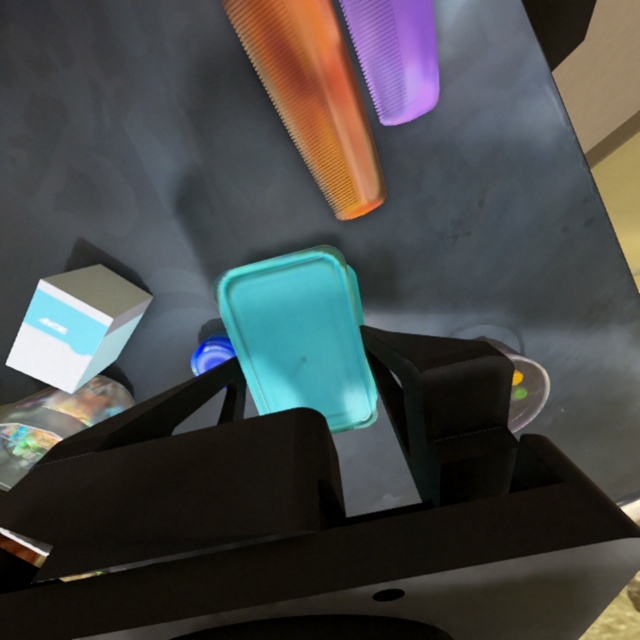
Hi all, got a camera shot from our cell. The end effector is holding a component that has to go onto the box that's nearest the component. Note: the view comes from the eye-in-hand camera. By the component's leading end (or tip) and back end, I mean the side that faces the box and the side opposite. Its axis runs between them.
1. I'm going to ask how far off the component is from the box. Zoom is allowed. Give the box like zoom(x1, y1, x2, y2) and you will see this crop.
zoom(110, 170, 440, 500)
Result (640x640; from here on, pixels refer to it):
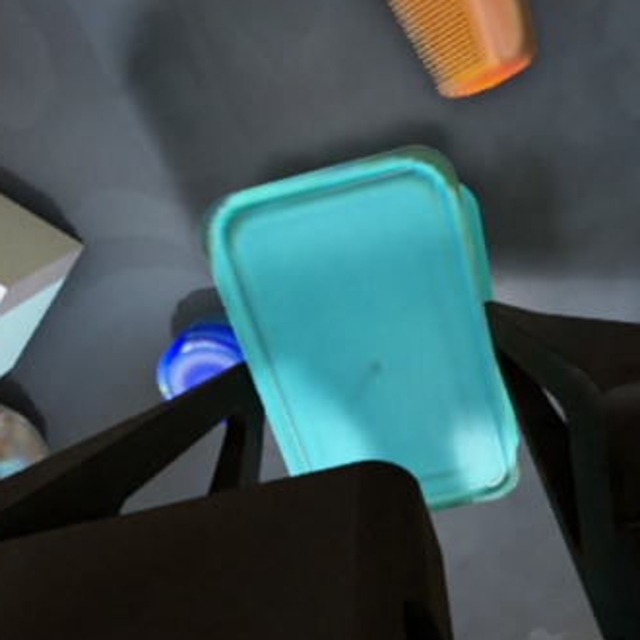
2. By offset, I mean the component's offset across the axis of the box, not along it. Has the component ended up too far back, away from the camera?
No
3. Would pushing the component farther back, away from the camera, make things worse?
No
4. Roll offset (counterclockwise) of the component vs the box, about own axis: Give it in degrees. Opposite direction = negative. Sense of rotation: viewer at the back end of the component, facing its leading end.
+1.1
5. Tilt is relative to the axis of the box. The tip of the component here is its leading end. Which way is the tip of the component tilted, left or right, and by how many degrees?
Right, 1.8 degrees
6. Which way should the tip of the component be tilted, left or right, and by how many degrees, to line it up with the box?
Left, 1.8 degrees
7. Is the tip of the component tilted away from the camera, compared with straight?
Yes
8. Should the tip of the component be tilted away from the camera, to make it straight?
No
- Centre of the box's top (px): [399, 359]
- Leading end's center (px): [373, 356]
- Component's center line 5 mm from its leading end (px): [373, 363]
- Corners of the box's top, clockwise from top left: [238, 228], [473, 172], [521, 459], [344, 496]
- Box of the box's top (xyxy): [238, 172, 521, 496]
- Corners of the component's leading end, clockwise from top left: [192, 203], [447, 135], [522, 480], [317, 526]
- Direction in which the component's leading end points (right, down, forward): [-0.02, -0.29, 0.96]
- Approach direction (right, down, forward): [-0.05, -0.41, 0.91]
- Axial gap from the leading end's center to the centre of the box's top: 14.1 mm
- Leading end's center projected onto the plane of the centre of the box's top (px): [374, 332]
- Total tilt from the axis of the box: 7.2°
